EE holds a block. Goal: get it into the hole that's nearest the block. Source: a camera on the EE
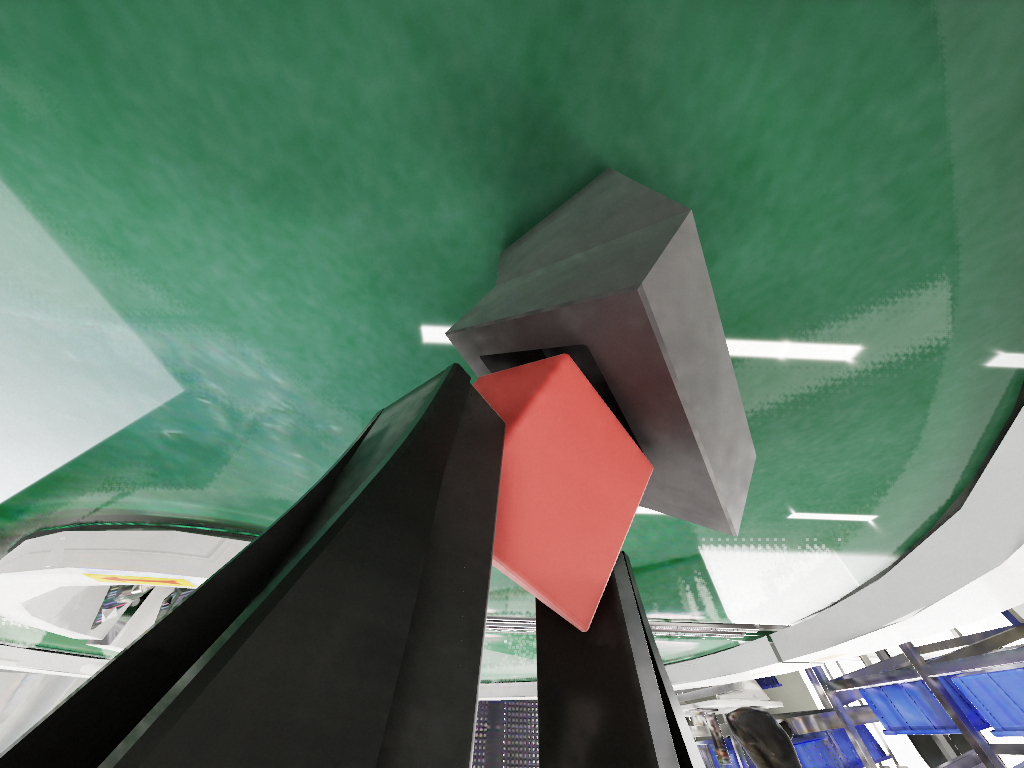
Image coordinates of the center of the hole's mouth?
(557, 404)
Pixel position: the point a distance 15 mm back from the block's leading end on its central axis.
(526, 464)
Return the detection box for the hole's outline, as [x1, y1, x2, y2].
[478, 343, 647, 461]
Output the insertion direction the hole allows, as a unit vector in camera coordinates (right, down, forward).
[0.56, -0.69, 0.47]
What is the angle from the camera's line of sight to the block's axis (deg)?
62
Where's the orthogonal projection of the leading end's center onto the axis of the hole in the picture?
(550, 414)
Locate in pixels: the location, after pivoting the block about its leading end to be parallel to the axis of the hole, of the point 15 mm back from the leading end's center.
(526, 464)
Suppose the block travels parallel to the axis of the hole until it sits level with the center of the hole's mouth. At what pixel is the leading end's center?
(564, 406)
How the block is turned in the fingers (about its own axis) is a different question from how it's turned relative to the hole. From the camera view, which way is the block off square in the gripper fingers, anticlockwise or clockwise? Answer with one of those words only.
anticlockwise
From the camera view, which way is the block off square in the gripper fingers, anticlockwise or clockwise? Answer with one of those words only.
anticlockwise
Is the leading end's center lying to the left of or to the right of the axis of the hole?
right
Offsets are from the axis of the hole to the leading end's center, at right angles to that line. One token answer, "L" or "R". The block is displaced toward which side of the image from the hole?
R
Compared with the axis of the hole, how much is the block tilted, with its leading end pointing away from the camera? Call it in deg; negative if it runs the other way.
0
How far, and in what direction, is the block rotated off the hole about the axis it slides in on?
9 degrees counterclockwise
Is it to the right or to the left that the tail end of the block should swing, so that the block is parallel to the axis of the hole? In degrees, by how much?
1 deg left
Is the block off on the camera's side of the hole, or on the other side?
the camera's side
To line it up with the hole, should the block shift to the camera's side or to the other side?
the other side
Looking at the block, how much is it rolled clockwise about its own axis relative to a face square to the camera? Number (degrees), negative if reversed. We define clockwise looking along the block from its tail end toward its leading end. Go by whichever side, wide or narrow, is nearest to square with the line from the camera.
33
